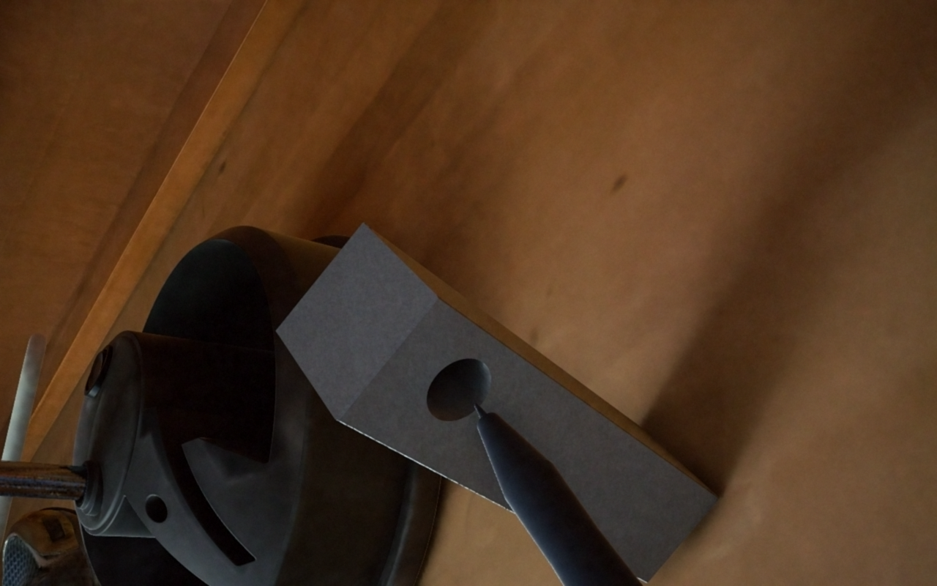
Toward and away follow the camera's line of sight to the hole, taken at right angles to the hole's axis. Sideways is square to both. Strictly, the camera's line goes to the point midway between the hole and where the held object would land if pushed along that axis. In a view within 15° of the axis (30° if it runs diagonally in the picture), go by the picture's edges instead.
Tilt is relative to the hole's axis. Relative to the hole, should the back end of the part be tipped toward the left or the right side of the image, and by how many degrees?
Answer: Toward the right side, 5 degrees

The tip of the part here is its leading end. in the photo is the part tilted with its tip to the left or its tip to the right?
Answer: right

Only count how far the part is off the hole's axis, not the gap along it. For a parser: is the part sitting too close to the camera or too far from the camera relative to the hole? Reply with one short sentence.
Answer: It is too close to the camera.

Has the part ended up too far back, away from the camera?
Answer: No
